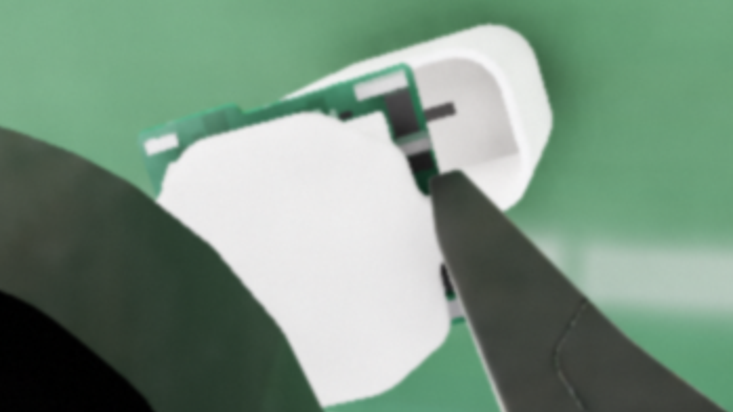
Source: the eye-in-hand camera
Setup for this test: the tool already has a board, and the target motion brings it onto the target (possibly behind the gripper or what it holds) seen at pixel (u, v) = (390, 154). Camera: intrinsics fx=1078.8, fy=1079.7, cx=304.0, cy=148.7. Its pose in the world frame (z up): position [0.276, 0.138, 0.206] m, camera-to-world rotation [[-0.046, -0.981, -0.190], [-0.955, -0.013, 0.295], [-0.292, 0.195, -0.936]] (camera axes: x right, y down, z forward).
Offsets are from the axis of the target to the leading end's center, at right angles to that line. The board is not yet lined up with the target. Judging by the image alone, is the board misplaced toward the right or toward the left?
Toward the left
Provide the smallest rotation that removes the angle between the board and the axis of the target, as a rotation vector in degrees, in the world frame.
[-13, 7, 0]
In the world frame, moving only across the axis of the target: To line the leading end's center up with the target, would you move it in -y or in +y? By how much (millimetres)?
2 mm -y
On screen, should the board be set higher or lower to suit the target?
higher
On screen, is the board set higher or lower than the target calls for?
lower
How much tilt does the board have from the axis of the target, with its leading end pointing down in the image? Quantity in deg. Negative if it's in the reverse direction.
-7
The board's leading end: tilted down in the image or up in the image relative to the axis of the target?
up
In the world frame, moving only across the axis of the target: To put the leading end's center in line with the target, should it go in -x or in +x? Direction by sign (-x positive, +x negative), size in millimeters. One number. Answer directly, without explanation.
-3
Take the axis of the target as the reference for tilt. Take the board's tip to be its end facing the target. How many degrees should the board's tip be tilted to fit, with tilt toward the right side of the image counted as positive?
13°
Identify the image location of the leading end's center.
(312, 233)
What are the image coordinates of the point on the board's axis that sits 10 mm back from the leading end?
(307, 265)
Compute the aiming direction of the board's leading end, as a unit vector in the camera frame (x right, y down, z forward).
[0.07, -0.31, 0.95]
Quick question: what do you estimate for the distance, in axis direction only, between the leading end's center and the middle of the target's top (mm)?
37
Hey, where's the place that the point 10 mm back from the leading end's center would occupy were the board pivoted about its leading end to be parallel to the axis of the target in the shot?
(288, 256)
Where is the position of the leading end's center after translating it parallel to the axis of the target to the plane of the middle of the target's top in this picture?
(377, 172)
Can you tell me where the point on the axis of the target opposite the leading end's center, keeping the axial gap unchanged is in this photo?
(327, 211)
